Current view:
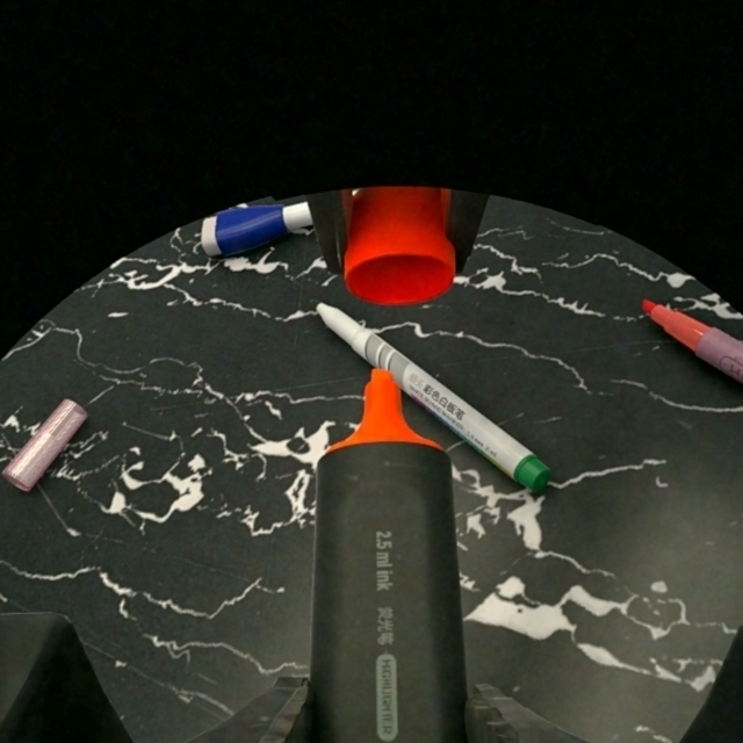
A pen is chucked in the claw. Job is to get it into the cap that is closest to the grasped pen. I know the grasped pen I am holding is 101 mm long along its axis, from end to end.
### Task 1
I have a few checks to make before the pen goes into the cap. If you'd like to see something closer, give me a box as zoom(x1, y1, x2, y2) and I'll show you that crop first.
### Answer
zoom(230, 170, 570, 510)
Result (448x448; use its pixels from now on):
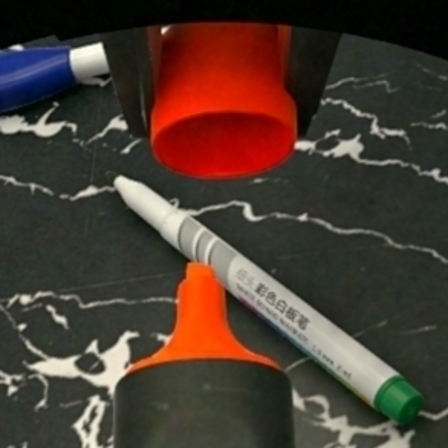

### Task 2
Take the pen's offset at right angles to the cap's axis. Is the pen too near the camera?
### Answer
No

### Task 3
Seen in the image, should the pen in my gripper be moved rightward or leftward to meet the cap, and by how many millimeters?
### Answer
Rightward, 4 mm

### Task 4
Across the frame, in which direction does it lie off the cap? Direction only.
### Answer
left

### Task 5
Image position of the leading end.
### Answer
[200, 262]

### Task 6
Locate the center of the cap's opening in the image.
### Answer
[224, 145]

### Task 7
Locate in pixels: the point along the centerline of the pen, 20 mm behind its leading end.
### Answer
[202, 354]

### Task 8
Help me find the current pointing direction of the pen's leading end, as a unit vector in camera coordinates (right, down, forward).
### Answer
[0.00, -0.73, 0.68]

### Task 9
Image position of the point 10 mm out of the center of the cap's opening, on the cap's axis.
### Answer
[224, 182]

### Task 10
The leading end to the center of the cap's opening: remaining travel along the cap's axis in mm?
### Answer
27 mm

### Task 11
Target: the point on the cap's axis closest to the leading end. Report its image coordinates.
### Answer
[226, 253]

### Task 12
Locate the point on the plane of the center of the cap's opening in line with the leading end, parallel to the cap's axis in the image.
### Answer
[200, 154]

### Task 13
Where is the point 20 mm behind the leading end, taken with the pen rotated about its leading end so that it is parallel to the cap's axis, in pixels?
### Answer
[200, 355]
